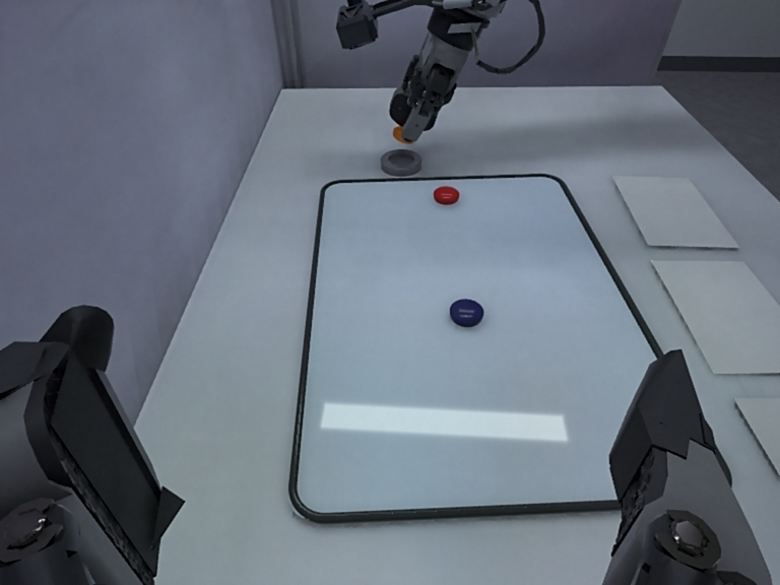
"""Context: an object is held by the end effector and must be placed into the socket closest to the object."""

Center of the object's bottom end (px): (403,138)
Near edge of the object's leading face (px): (403,143)
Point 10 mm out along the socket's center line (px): (401,151)
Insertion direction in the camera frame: [0.01, 0.73, 0.68]
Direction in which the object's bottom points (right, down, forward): [-0.33, 0.70, 0.63]
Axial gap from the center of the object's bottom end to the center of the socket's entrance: 28.5 mm
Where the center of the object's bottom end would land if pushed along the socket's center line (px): (403,158)
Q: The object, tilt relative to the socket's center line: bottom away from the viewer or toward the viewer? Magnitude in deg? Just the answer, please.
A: Toward, 1.1°
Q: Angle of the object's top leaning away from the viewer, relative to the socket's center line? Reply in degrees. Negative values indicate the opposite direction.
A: 1.1
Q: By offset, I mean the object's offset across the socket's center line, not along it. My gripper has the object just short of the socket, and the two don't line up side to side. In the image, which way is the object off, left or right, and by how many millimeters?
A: Right, 2.3 mm
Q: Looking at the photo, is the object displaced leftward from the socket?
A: No
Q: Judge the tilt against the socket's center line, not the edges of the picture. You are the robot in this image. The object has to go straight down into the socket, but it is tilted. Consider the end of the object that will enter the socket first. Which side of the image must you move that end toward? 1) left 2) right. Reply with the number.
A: 2
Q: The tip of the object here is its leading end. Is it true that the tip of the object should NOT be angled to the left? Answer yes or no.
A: yes
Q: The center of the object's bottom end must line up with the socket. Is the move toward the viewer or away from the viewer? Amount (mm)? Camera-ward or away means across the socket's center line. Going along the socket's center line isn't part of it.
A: Hard to tell from this view: probably between 5.0 mm toward and 7.0 mm away. I'd look again from closer, or from another side.
